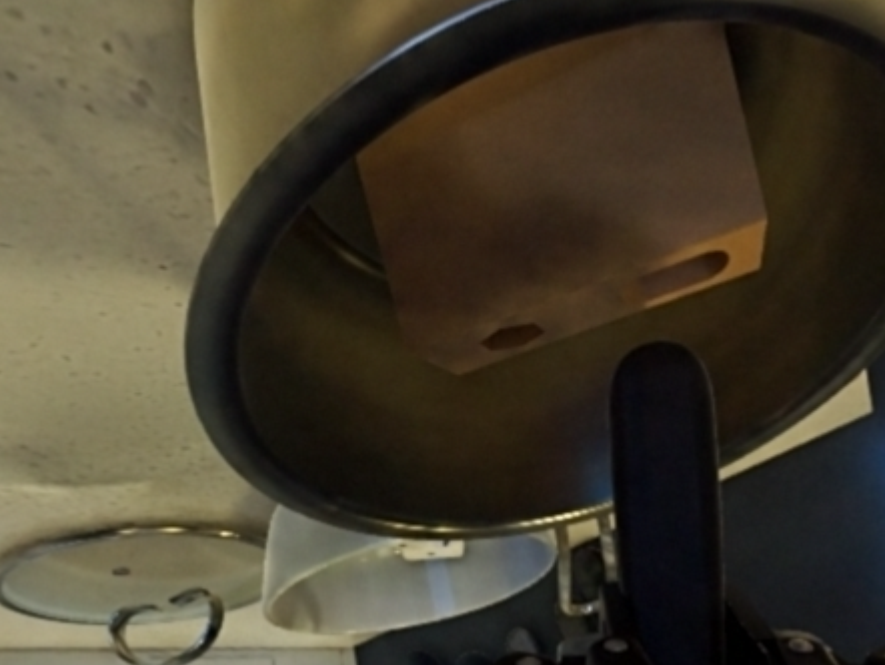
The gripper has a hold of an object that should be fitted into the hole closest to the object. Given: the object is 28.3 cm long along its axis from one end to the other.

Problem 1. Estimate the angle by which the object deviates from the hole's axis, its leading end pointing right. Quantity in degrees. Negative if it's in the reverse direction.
8.6
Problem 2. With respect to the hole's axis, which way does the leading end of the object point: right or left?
right
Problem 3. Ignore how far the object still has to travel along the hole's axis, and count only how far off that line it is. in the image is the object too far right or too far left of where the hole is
too far left
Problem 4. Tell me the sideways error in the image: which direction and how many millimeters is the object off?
Left, 9.6 mm
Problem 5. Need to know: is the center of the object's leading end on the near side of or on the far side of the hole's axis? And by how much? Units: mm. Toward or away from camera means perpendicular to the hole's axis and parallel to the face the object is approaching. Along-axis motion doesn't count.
1.8 mm to the far side
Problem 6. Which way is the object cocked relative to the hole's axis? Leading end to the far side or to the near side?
far side
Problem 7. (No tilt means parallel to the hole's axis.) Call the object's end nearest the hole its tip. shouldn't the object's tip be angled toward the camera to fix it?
yes
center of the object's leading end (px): (655, 346)
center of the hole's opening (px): (674, 278)
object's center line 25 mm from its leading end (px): (661, 428)
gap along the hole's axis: 16.0 mm
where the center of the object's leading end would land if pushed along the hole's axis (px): (642, 292)
